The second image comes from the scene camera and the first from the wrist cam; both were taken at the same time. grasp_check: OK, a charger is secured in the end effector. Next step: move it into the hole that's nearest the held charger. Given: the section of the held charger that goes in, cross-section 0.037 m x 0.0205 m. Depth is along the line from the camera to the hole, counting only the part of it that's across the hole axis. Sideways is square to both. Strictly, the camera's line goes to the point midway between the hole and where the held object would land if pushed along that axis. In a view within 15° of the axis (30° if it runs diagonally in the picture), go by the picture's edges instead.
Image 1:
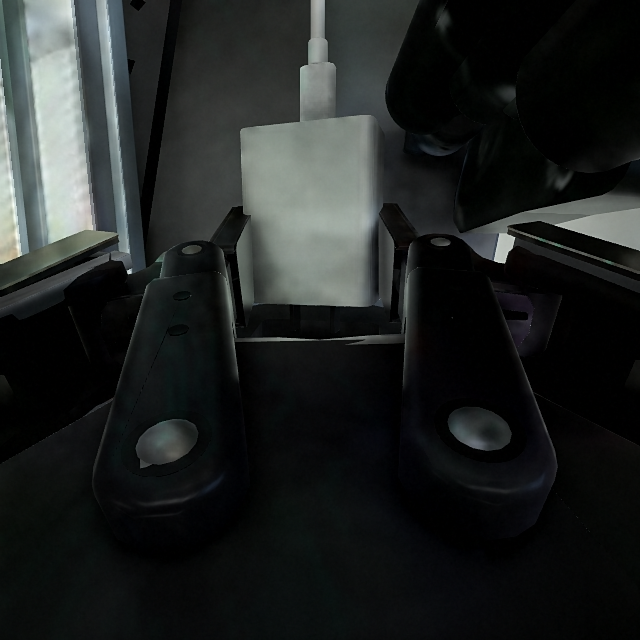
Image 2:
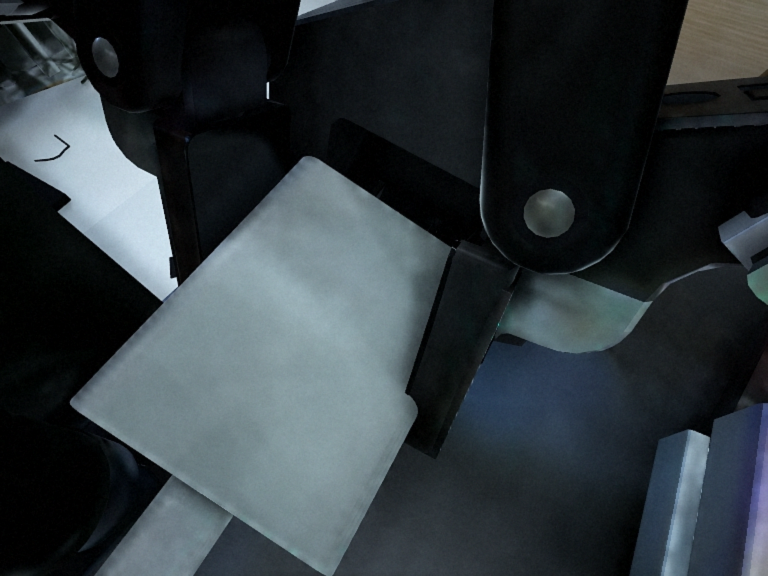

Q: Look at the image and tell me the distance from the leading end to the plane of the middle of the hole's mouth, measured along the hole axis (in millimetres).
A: 1
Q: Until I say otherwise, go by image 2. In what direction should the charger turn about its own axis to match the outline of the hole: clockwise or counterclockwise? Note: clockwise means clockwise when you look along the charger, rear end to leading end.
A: counterclockwise
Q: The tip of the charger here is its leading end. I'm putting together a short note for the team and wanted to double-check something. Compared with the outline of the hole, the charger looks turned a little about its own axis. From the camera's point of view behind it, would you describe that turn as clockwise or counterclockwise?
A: Clockwise
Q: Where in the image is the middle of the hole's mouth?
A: [407, 206]
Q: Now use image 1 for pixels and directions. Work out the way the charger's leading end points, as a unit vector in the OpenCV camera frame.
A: [0.01, 0.99, 0.16]
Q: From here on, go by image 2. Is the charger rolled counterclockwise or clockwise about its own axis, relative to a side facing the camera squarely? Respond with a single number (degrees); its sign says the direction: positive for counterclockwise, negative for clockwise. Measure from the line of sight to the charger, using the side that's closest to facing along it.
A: 4
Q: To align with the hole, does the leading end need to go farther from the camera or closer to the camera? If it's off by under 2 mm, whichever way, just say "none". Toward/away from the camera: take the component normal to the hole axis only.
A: none
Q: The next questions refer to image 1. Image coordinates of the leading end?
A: [315, 330]
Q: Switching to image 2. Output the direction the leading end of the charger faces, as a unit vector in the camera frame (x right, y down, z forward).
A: [0.49, -0.74, 0.45]
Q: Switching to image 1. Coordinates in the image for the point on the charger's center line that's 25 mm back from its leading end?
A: [314, 246]
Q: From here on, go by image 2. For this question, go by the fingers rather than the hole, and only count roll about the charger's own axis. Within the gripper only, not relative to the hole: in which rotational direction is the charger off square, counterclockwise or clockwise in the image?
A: Clockwise
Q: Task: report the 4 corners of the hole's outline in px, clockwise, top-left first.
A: [332, 111], [522, 211], [474, 289], [320, 201]
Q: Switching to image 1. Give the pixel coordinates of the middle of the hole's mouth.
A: [316, 333]
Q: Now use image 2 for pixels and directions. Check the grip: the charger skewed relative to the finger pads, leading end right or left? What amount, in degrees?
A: 0°
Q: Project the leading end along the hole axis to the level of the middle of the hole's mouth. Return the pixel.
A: [409, 205]
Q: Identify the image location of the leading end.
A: [407, 208]
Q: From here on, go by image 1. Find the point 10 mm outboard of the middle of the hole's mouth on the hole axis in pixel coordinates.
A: [315, 302]
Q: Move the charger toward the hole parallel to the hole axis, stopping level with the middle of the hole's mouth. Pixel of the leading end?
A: [315, 333]
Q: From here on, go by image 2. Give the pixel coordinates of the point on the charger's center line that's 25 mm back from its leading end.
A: [335, 309]
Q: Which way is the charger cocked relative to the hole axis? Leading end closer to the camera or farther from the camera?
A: closer
